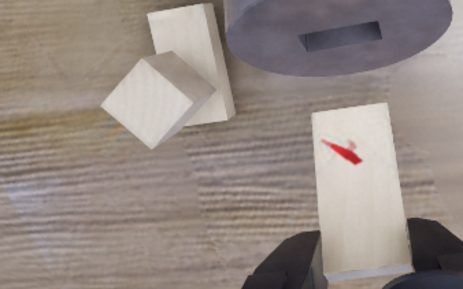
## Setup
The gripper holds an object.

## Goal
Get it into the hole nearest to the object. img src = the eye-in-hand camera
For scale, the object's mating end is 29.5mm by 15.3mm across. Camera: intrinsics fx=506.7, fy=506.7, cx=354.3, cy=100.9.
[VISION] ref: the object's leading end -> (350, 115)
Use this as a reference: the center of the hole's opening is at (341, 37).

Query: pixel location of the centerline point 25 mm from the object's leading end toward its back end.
(357, 175)
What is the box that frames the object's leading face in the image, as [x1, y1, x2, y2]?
[310, 101, 388, 129]
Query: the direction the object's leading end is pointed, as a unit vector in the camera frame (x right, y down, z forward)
[-0.11, -0.87, 0.49]
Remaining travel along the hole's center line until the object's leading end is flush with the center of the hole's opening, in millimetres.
33 mm
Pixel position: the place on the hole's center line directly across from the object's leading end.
(350, 113)
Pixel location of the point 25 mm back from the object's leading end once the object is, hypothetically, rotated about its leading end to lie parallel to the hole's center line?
(358, 178)
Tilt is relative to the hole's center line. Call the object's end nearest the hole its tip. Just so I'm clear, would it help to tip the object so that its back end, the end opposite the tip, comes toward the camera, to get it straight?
No
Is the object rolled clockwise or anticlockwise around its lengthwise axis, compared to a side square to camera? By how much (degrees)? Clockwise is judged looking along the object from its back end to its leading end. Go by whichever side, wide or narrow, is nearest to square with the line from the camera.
2 degrees anticlockwise
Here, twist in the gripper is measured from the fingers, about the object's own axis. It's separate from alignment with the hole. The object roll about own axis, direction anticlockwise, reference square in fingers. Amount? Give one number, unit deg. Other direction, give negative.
1
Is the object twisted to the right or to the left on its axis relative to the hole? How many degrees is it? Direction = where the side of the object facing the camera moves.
5 degrees right
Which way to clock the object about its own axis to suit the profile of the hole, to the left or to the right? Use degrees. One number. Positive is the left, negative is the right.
5
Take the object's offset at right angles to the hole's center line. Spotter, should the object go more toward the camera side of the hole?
Yes
